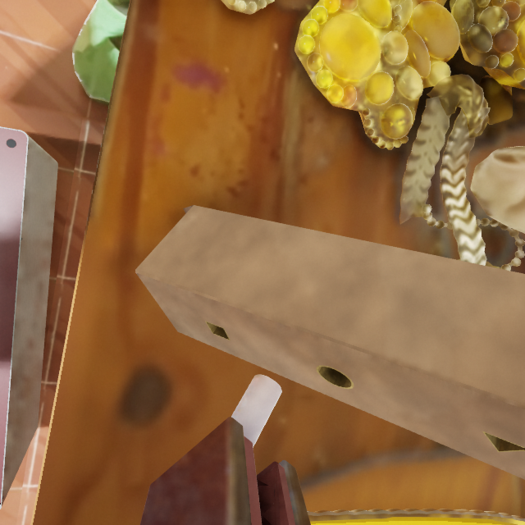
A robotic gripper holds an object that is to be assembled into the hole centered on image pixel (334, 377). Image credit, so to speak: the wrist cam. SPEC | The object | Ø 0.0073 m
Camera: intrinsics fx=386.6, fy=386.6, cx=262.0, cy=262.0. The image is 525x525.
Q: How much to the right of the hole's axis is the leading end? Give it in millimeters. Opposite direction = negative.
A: -12.8
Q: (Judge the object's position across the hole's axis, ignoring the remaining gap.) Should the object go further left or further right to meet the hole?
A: right
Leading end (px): (269, 382)
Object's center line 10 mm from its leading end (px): (247, 421)
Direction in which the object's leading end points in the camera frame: [0.49, -0.71, 0.51]
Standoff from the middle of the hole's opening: 8.4 mm
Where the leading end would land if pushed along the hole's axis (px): (285, 352)
